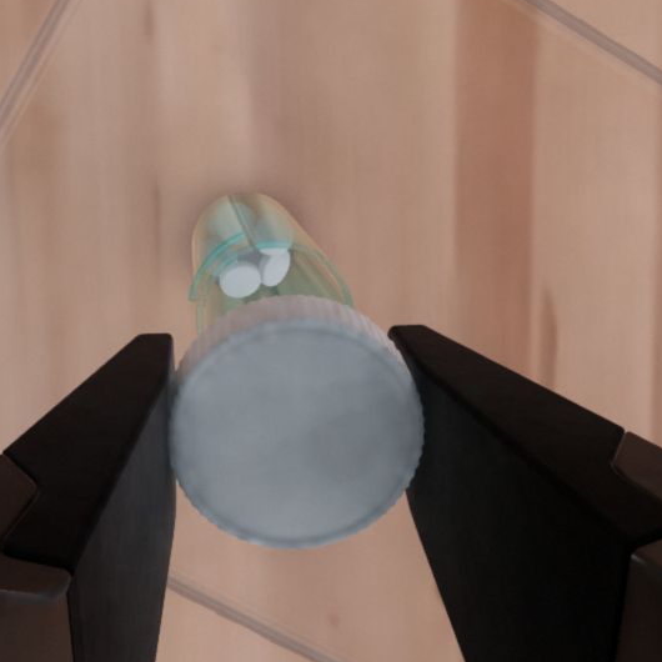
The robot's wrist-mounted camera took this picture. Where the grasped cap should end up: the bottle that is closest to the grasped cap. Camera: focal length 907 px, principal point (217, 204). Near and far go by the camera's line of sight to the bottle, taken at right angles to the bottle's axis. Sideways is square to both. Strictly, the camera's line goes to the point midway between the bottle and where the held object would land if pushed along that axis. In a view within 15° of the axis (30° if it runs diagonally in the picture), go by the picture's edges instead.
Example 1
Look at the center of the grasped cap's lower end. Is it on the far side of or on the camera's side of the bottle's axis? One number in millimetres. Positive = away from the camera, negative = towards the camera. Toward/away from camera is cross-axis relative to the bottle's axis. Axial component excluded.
0.2
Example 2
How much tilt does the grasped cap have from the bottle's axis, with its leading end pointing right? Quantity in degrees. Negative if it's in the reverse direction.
3.5
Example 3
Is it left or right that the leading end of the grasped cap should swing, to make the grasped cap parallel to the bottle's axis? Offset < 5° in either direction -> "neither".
neither
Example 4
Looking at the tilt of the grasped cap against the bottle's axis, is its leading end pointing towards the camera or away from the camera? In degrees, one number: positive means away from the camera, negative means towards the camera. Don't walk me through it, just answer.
-6.3
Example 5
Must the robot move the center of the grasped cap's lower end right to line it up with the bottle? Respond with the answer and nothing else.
yes
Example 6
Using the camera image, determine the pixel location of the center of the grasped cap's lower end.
(290, 408)
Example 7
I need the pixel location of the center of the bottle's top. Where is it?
(275, 320)
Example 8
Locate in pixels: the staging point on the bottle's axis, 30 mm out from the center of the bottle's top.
(304, 391)
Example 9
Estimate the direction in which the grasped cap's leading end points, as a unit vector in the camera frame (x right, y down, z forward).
[-0.02, -0.26, 0.97]
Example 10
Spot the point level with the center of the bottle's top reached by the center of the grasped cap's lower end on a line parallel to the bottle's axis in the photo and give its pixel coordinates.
(262, 326)
